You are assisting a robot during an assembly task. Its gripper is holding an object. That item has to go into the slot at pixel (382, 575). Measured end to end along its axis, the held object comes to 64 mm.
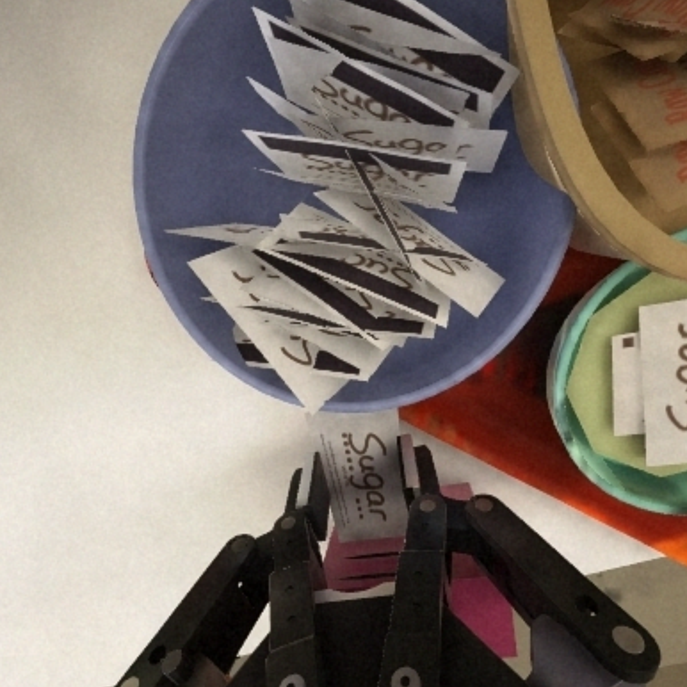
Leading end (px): (374,538)
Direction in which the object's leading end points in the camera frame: [0.18, 0.98, 0.11]
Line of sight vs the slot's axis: 53.5 degrees
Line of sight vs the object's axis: 65.3 degrees
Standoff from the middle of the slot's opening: 3 mm
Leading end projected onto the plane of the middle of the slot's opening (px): (375,544)
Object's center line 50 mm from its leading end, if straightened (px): (353,438)
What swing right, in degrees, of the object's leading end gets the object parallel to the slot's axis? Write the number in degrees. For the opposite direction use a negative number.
+1.2
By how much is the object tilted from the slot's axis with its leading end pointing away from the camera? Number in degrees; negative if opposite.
-6.7
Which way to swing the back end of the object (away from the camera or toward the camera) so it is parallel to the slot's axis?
Toward
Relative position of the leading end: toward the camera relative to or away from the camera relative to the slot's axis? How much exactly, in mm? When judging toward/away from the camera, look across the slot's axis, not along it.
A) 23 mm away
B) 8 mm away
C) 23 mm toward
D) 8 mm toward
A
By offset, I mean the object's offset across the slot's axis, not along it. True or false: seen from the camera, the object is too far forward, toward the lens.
False
